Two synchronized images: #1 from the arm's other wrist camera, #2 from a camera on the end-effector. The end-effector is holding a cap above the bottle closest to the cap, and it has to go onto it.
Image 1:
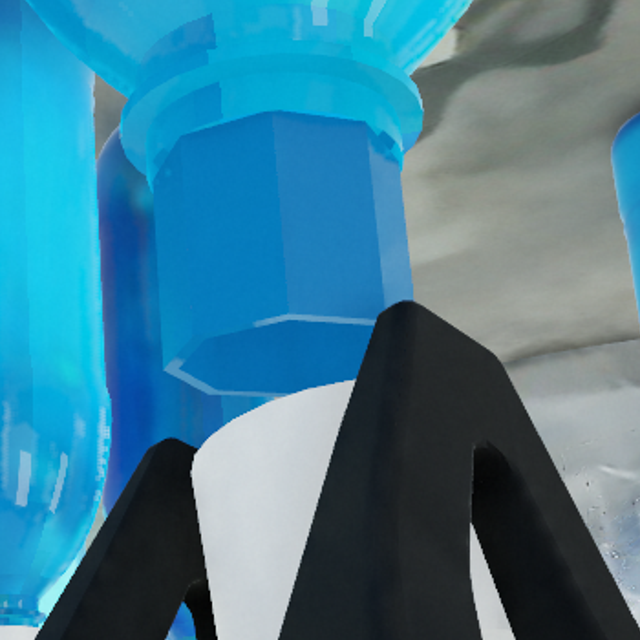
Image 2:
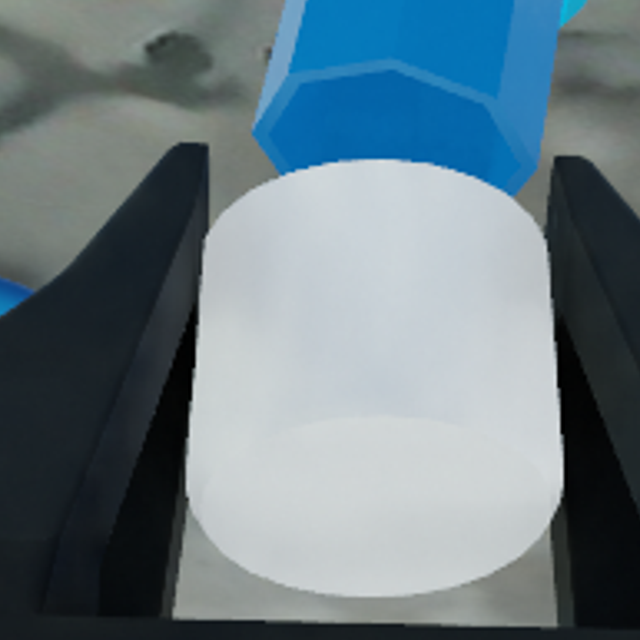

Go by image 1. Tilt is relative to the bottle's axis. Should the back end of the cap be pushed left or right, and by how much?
Left, 6°
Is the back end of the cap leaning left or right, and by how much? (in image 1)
Right, 6°
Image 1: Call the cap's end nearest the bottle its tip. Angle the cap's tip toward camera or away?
toward
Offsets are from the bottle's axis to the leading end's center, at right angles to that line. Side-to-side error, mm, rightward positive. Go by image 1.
4.2 mm
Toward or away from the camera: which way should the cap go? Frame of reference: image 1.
Toward the camera
